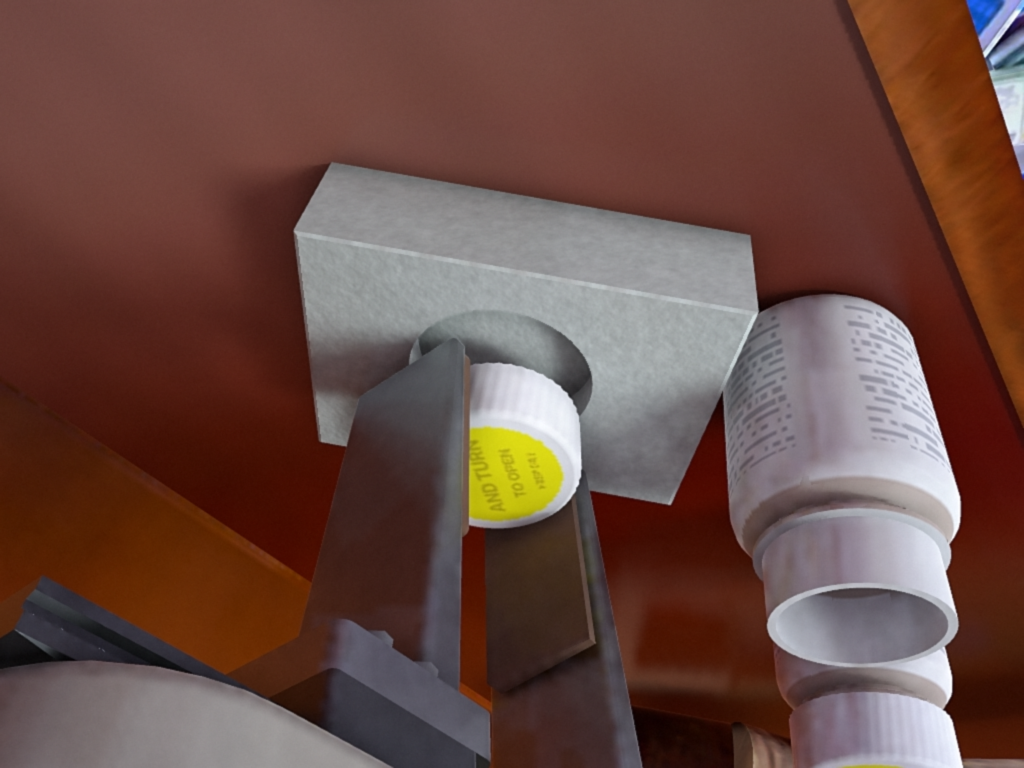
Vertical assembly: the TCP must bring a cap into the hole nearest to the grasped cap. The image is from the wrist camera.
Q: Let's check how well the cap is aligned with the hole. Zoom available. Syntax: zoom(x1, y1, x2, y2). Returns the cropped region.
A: zoom(350, 220, 660, 530)
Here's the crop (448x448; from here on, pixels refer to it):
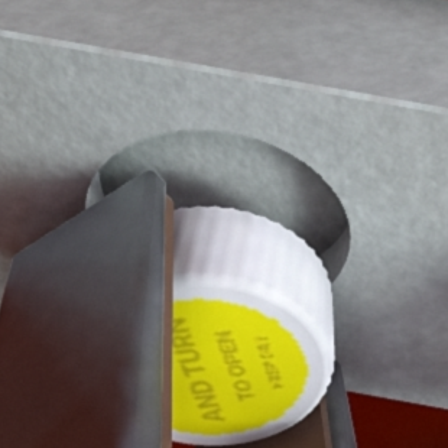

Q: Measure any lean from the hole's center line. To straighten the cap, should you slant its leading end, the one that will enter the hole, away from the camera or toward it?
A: toward

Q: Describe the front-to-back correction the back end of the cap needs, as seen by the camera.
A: Leaning away from the camera

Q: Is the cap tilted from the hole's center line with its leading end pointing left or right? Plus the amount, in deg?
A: 5° left

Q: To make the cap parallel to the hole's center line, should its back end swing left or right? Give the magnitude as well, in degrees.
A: 5° left

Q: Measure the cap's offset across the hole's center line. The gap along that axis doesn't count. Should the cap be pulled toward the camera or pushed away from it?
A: pulled

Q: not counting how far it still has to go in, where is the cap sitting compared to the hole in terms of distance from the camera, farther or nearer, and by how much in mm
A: farther, 12 mm
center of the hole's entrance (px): (216, 231)
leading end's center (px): (210, 297)
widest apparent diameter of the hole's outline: 268 px
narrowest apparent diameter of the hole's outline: 182 px
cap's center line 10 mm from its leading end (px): (207, 345)
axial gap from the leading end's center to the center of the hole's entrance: 3 mm
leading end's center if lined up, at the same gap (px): (213, 246)
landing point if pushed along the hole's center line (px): (214, 282)
